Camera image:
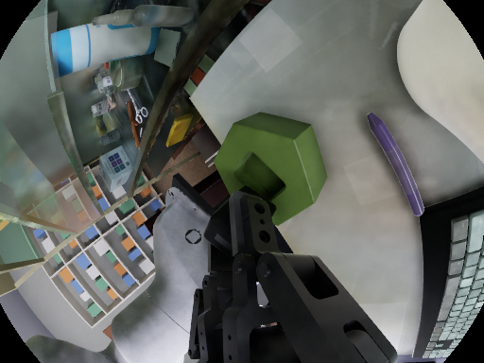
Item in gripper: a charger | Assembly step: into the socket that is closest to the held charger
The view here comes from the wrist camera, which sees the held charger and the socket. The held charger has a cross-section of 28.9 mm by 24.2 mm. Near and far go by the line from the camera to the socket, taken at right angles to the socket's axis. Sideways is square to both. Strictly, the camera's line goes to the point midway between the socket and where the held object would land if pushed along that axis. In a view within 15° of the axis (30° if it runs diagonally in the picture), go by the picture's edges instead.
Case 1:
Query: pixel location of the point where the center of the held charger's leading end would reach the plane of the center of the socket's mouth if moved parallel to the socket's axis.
(259, 200)

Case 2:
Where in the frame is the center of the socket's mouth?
(257, 179)

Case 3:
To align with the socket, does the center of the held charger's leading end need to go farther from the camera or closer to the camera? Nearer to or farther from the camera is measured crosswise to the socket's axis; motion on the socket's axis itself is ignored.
Closer

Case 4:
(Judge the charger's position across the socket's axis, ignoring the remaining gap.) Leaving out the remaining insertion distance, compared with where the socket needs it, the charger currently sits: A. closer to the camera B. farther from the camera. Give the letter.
B

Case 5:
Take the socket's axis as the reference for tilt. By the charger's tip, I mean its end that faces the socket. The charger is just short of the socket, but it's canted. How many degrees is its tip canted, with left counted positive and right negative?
+3°

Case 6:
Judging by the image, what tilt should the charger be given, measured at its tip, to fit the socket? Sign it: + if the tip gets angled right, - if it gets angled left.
3°

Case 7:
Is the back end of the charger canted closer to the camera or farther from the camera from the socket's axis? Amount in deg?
10 degrees closer

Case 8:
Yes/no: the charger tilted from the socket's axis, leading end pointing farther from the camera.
Yes

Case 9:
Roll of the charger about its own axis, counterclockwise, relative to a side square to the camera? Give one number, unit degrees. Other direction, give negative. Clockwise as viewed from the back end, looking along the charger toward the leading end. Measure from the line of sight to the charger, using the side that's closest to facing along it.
+3

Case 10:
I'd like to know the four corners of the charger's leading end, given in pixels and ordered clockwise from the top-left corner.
(245, 182), (278, 205), (263, 224), (234, 203)

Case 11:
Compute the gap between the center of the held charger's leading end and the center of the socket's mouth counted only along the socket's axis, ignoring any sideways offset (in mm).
5.7

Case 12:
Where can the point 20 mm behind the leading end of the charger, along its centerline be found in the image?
(242, 220)

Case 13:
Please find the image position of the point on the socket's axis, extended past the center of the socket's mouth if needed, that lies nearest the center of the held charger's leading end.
(253, 184)

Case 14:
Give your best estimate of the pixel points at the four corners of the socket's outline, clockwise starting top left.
(249, 148), (288, 187), (264, 206), (231, 174)

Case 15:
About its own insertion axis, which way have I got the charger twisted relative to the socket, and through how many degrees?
Counterclockwise, through 10 degrees.

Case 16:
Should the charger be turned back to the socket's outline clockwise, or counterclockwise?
clockwise

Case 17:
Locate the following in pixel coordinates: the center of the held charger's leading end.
(255, 204)
